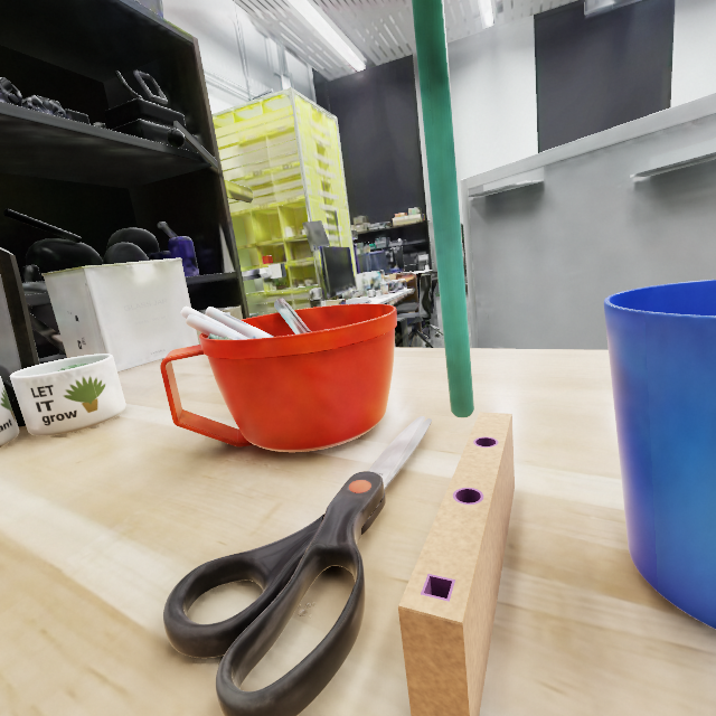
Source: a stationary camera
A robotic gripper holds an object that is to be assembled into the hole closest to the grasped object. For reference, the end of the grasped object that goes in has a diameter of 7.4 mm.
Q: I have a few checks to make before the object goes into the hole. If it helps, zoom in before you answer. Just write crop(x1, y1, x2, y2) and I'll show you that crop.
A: crop(370, 330, 600, 560)
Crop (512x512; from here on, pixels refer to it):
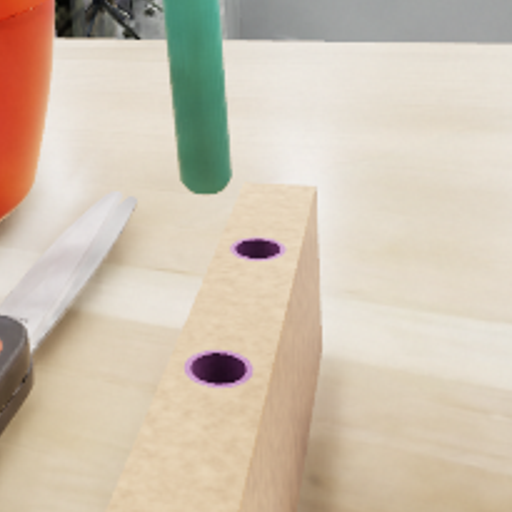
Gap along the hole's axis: 27.6 mm
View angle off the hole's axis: 57°
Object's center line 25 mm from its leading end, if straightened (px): [195, 15]
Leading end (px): [206, 186]
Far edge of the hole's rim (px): [217, 353]
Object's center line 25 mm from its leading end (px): [192, 19]
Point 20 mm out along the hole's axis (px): [210, 243]
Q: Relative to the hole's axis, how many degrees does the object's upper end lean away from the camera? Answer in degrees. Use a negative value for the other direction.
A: -4
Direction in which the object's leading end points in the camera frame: [0.15, 0.95, 0.29]
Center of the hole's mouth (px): [218, 368]
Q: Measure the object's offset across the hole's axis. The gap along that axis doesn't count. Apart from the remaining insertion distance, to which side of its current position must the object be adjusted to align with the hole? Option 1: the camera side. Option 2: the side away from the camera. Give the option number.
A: 1
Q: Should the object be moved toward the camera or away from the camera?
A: toward the camera
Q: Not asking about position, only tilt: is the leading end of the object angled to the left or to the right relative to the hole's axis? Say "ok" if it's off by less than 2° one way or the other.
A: ok
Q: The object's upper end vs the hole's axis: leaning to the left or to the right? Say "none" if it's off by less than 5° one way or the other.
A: none
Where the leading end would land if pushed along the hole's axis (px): [217, 357]
